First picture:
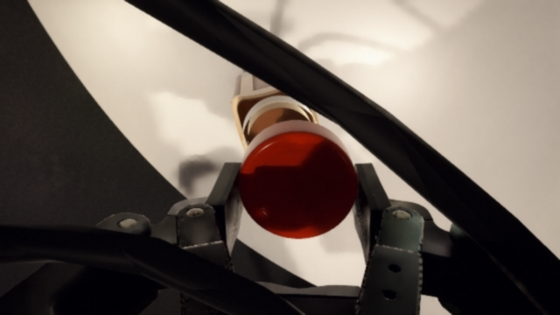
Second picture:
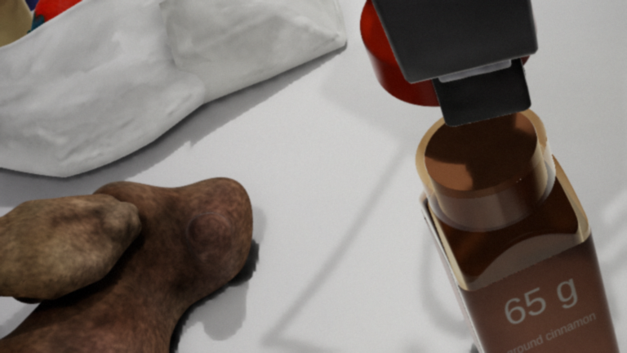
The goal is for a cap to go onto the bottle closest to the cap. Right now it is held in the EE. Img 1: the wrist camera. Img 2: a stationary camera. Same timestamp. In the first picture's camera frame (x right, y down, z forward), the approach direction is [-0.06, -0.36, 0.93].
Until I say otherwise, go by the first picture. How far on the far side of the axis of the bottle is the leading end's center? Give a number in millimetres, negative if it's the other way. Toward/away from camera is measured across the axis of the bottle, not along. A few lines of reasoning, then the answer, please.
The first picture: leading end at [296, 172], bottle at [282, 141]
The second picture: leading end at [453, 44], bottle at [479, 146]
Let g be the gap along the axis, d the offset away from the first picture's camera, and s the offset to the right in the first picture
s ≈ 3.0 mm
In the first picture it looks 13.6 mm out along the axis: 0.33 g + 0.94 d - 0.02 s = 13.6
In the second picture it looks 28.0 mm out along the axis: 0.72 g + 0.08 d + 0.69 s = 28.0
Solving: g = 35.8 mm, d = 2.0 mm
=> 2.0
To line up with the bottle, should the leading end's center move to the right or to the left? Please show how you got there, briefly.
Leading end at [296, 172], bottle at [282, 141]
Gap along the axis ≈ 35.9 mm
Pushed straight on, it lands at [289, 143]
Its miss has a component of 6.1 px to the right
Scale that way ≈ 2.06 px/mm
Offset = 6.1 / 2.06 = 3.0 mm
=> Left
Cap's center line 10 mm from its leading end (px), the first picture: [297, 183]
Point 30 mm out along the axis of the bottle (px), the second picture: [454, 69]
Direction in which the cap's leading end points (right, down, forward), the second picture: [0.31, 0.61, 0.73]
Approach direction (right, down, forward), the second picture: [0.33, 0.67, 0.67]
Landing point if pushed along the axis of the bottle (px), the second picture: [482, 137]
